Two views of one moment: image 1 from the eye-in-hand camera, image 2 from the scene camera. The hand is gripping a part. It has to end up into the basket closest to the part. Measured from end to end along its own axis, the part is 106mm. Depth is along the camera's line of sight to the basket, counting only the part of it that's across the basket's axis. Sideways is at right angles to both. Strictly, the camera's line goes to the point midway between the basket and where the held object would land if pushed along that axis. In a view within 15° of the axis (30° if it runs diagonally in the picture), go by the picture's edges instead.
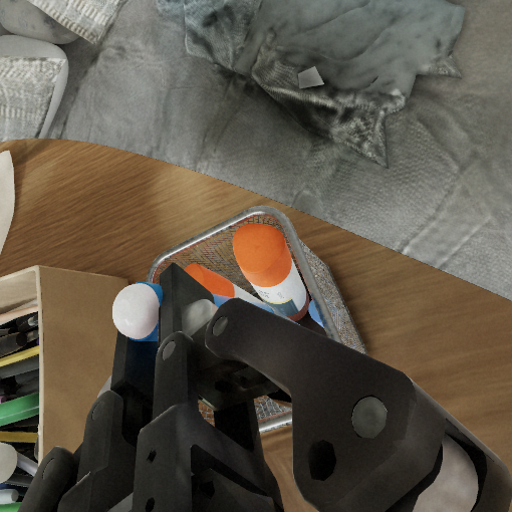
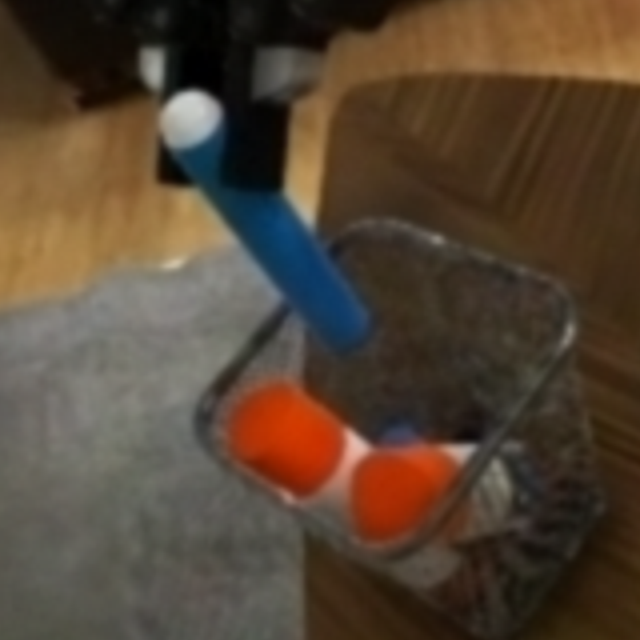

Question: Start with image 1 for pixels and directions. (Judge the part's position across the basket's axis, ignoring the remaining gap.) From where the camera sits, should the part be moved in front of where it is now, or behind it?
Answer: behind
